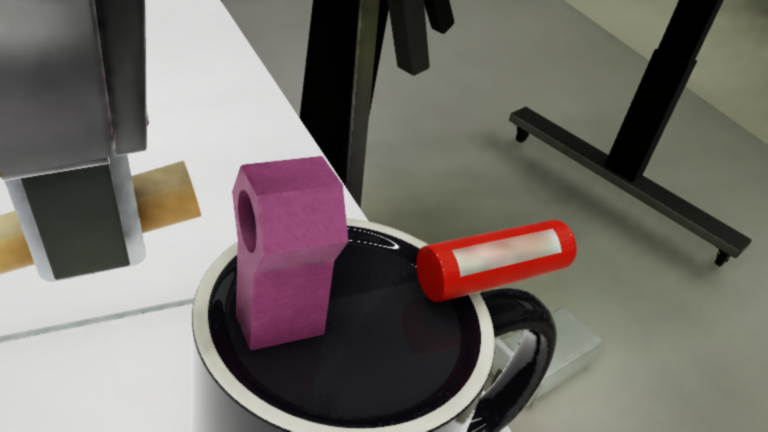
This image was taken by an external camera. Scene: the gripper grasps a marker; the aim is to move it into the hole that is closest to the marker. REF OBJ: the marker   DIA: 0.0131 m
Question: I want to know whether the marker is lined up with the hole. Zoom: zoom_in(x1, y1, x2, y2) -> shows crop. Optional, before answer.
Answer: zoom_in(0, 30, 400, 430)
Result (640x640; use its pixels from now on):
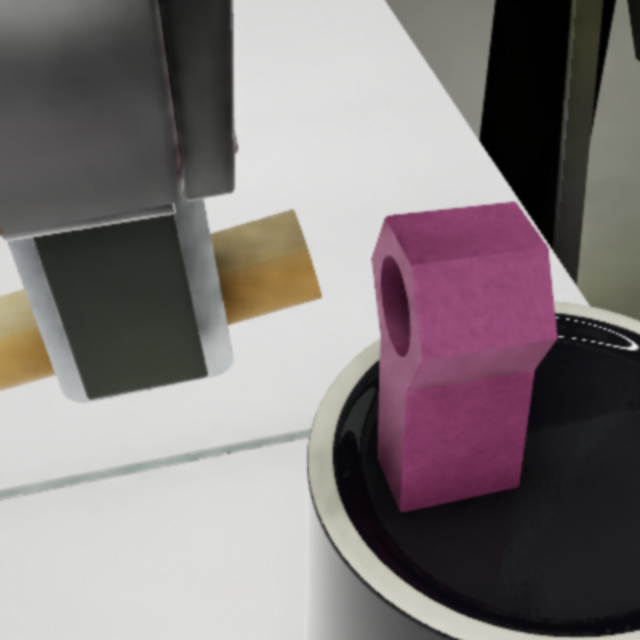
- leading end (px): [307, 253]
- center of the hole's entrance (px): [395, 306]
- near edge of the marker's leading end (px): [309, 253]
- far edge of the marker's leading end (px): [305, 254]
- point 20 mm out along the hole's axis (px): [253, 326]
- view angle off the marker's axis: 88 deg
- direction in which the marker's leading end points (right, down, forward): [0.91, -0.30, 0.27]
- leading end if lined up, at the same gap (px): [315, 317]
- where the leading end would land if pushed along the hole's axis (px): [387, 244]
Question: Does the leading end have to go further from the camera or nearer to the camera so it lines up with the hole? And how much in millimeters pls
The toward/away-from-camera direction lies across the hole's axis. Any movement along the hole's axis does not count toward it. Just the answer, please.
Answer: further, 0.9 mm
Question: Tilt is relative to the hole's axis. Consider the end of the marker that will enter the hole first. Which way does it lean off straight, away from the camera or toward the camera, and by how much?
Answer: Toward the camera, 8°
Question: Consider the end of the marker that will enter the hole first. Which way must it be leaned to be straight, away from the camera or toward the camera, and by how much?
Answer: Away from the camera, 8°
